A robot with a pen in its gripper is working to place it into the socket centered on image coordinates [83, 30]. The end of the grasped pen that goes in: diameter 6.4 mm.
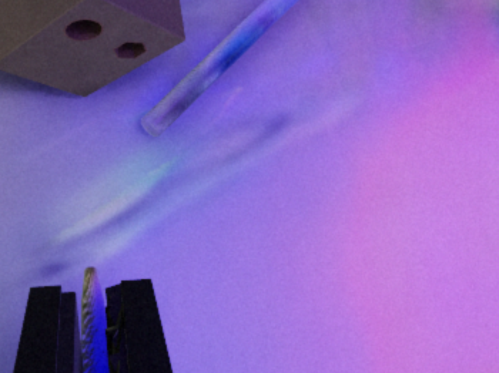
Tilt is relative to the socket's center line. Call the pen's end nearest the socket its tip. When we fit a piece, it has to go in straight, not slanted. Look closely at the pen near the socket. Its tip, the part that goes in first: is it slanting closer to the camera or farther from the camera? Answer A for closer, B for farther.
B
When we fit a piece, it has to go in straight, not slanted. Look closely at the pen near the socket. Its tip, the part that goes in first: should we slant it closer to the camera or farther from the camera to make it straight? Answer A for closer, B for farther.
A
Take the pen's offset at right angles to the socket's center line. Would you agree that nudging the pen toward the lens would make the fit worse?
No
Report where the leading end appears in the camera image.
[90, 268]
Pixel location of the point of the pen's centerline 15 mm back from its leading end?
[94, 321]
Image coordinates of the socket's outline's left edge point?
[65, 31]
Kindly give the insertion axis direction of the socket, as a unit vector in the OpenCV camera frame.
[-0.12, -0.97, 0.21]
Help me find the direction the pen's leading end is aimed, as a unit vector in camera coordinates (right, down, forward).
[-0.11, -0.82, 0.56]
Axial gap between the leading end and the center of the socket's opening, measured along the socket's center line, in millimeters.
64 mm
